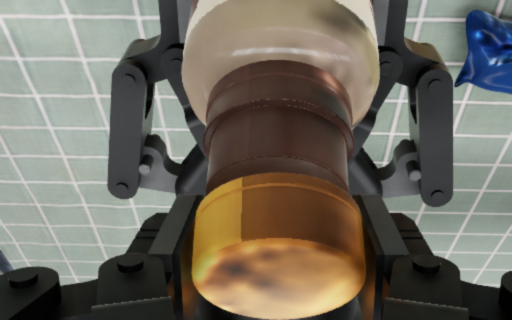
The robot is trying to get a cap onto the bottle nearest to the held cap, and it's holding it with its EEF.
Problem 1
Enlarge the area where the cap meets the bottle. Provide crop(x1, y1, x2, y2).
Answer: crop(170, 60, 430, 320)
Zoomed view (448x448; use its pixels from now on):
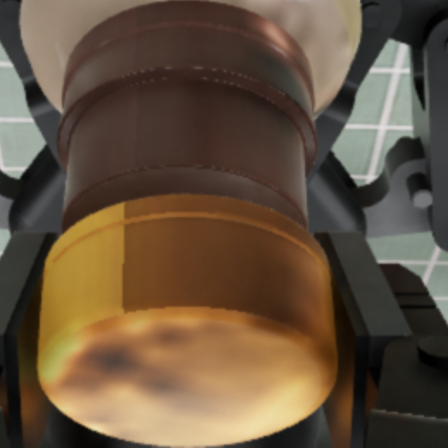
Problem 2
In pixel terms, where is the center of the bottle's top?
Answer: (183,239)
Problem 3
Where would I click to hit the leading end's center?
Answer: (186,280)
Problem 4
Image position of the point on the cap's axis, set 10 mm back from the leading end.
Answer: (186,343)
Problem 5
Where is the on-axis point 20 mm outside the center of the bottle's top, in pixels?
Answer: (181,370)
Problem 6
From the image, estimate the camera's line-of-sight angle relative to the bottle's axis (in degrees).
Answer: 57°
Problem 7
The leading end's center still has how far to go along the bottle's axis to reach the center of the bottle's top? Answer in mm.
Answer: 5 mm
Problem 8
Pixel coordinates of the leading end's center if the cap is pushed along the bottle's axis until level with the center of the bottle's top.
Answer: (186,251)
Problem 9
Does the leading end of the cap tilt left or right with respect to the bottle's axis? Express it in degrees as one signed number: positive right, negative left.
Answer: -1
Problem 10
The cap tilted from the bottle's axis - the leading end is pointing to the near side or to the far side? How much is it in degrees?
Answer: Far side, 3°
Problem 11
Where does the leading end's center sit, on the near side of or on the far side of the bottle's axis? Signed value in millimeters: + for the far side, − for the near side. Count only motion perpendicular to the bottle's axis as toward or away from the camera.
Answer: 3
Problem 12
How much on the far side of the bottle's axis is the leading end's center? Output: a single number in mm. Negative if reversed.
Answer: 3
